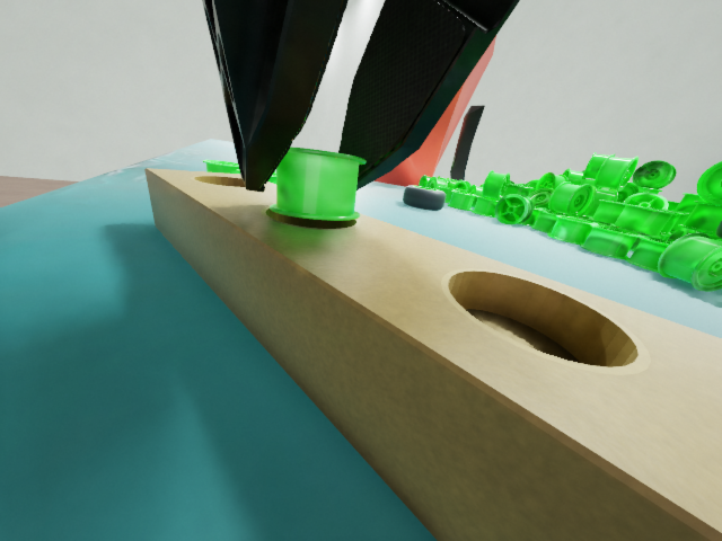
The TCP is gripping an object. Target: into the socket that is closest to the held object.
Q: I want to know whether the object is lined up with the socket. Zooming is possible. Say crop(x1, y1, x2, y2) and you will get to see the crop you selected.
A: crop(220, 110, 390, 280)
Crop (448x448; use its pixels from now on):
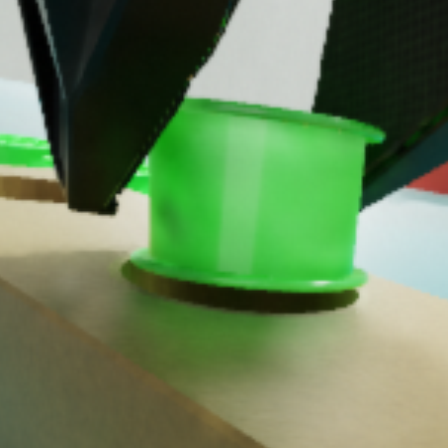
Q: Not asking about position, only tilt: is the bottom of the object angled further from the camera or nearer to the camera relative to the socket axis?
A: nearer
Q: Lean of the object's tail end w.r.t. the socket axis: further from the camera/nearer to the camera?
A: further
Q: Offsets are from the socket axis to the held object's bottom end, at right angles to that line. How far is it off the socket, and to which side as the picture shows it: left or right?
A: 1 mm to the right
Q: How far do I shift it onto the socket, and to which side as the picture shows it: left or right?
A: 1 mm to the left
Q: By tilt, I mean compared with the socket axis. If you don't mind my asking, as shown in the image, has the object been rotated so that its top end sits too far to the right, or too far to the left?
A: Its top end sits 2° too far to the left.
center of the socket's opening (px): [244, 278]
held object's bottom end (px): [253, 271]
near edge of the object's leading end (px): [252, 289]
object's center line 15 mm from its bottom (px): [260, 127]
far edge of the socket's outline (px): [246, 255]
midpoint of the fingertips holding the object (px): [220, 220]
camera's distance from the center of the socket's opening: 8.1 cm
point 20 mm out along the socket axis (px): [258, 88]
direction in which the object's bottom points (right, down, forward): [-0.11, 0.94, 0.33]
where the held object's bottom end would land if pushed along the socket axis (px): [252, 283]
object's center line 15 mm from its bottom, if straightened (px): [264, 128]
